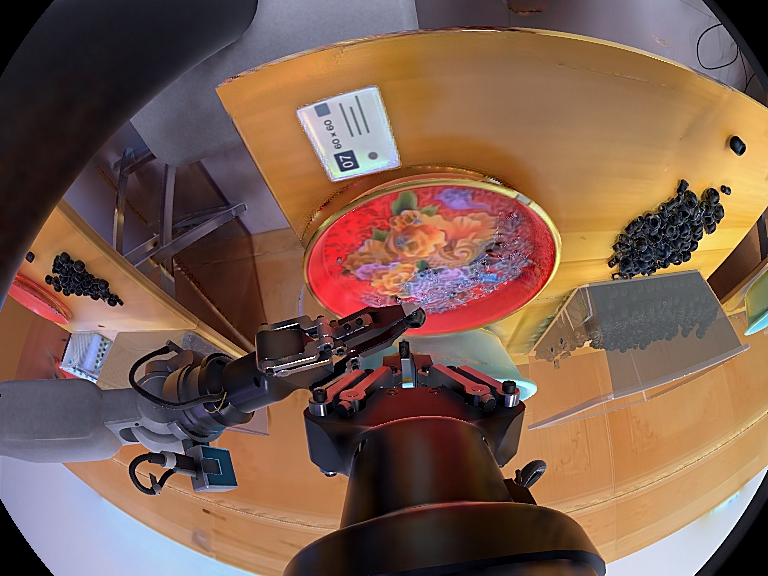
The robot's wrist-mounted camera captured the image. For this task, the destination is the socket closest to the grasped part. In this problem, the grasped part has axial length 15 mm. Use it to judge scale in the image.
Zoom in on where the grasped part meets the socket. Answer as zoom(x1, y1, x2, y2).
zoom(360, 290, 460, 390)
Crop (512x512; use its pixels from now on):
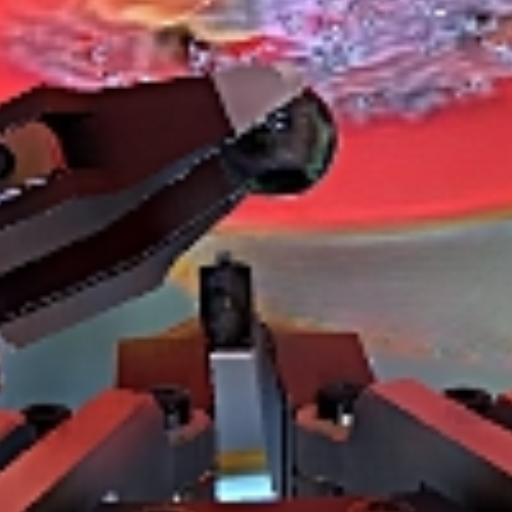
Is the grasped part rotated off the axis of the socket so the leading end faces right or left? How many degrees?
Left, 0.1°
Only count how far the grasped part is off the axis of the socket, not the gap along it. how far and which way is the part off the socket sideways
9 mm left
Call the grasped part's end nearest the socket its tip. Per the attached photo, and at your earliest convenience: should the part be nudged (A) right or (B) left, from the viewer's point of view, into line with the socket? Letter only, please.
A
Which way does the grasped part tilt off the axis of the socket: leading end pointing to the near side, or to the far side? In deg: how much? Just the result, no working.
Near side, 12.5°
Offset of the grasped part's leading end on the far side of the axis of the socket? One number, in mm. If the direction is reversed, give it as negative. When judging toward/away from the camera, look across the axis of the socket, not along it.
10
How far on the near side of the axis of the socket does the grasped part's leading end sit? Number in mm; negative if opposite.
-10
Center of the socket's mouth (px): (280, 181)
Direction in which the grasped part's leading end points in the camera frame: [-0.03, -0.94, 0.33]
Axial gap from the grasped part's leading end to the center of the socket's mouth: 7 mm
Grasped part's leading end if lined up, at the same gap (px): (282, 225)
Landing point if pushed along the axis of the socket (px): (222, 211)
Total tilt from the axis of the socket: 12.5°
